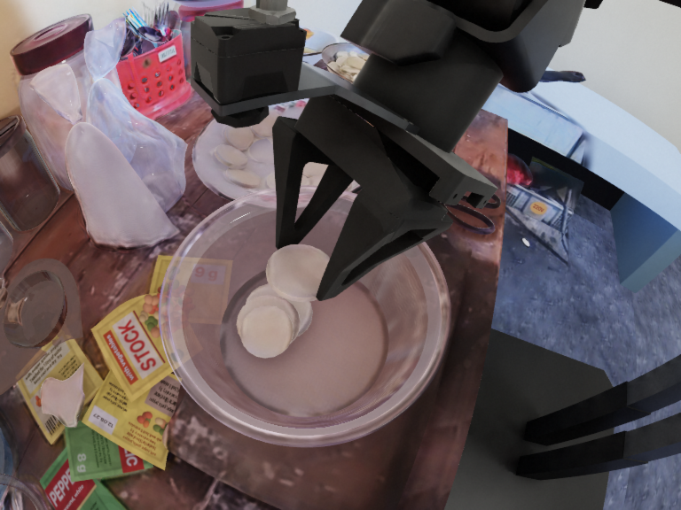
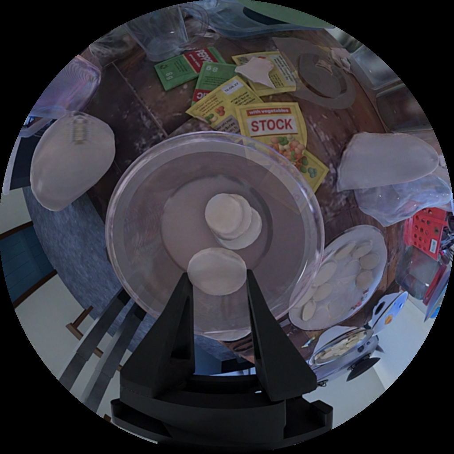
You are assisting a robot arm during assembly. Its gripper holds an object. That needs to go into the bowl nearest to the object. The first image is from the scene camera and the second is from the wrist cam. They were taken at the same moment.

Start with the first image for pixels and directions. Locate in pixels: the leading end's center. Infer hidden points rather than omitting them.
(300, 274)

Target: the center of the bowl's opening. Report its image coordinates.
(305, 289)

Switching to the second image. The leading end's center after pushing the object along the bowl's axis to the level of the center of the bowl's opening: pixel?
(217, 267)

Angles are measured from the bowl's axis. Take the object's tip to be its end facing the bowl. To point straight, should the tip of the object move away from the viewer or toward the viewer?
away

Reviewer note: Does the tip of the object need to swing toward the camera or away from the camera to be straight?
The tip needs to swing 9° away from the camera.

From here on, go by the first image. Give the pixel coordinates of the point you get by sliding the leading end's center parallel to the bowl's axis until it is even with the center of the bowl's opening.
(300, 279)

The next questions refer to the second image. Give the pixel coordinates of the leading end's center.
(217, 271)

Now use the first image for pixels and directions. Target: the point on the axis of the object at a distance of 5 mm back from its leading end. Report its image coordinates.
(301, 269)

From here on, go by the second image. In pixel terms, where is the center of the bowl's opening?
(207, 265)

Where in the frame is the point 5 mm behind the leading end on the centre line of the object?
(217, 276)

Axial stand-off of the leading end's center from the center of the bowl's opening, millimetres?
5.4 mm

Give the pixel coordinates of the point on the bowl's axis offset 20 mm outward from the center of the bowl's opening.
(203, 282)

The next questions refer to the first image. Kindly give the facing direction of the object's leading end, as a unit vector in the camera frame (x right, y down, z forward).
[-0.23, 0.65, 0.73]

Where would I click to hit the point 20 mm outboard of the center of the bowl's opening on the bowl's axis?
(305, 271)
